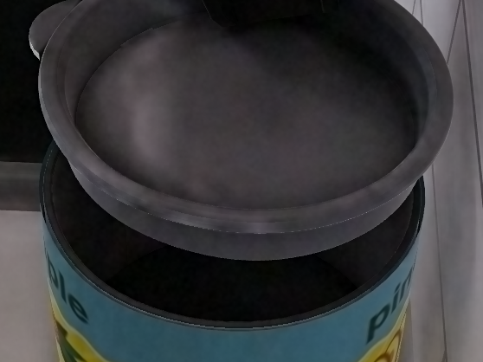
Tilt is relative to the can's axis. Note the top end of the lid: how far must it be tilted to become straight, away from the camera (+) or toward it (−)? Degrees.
-2°
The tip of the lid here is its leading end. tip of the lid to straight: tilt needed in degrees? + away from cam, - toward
+2°
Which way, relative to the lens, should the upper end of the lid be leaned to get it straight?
Toward the lens
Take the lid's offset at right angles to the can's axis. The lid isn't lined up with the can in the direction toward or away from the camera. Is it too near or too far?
Too far
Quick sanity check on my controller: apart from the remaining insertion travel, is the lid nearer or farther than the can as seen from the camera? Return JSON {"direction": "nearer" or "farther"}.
{"direction": "farther"}
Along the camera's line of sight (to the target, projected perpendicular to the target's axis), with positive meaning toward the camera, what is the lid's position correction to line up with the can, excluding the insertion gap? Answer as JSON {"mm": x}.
{"mm": 3.4}
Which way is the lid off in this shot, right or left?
It's off to the right.
